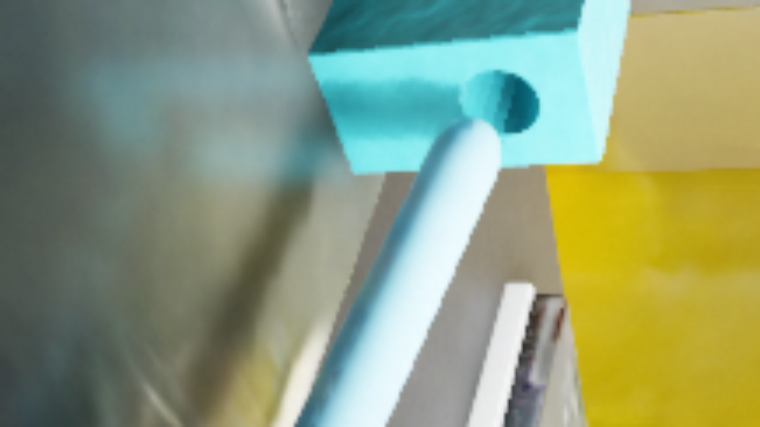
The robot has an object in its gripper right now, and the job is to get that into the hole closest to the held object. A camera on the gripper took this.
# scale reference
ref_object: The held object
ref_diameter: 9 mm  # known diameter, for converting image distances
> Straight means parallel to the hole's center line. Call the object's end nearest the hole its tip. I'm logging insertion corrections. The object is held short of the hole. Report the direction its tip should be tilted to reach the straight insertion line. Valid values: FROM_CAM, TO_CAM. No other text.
FROM_CAM
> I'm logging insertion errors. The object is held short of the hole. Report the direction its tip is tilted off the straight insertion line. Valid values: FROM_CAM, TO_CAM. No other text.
TO_CAM
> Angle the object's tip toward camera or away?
away
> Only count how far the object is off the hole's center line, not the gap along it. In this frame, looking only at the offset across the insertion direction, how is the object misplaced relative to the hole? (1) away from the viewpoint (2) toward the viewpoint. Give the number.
1
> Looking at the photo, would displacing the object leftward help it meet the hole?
No
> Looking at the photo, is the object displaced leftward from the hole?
Yes
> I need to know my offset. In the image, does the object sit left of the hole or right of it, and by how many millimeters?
Left of it, 2.0 mm
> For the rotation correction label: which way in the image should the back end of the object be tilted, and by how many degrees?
Right, 6°
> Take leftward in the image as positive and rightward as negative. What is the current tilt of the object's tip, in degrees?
-6°
